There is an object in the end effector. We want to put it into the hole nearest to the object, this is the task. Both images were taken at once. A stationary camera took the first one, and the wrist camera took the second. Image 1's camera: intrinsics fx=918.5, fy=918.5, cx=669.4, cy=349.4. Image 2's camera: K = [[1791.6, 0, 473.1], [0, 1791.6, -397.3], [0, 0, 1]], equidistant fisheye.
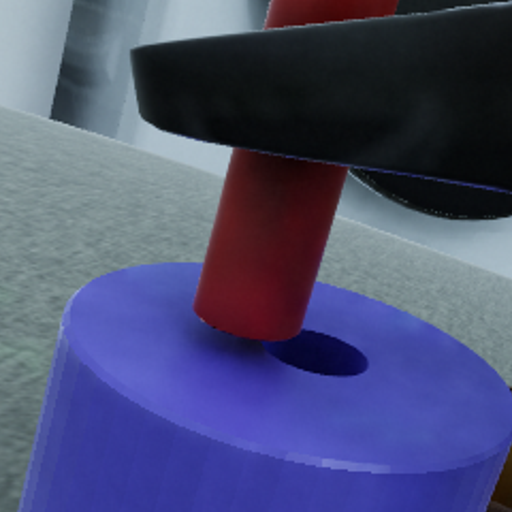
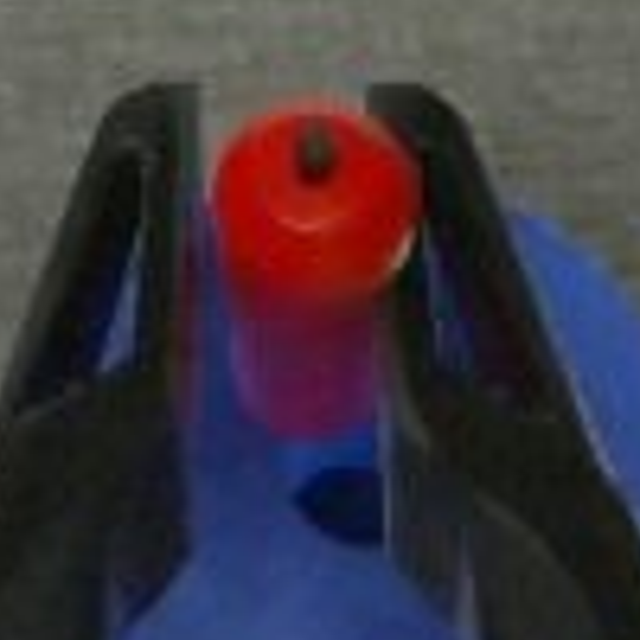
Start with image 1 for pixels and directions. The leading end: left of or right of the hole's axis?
left
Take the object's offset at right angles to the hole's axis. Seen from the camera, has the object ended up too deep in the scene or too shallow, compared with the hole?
Too shallow
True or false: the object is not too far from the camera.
True
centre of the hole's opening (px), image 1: [316, 351]
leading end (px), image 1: [247, 319]
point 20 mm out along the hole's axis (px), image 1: [372, 172]
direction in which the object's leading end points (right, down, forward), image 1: [-0.38, 0.88, 0.28]
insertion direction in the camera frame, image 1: [-0.38, 0.88, 0.27]
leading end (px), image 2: [310, 372]
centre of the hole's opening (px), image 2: [367, 469]
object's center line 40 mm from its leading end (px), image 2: [315, 156]
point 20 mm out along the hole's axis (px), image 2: [385, 402]
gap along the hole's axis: 2.4 mm
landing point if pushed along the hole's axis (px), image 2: [309, 380]
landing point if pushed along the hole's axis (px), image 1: [241, 340]
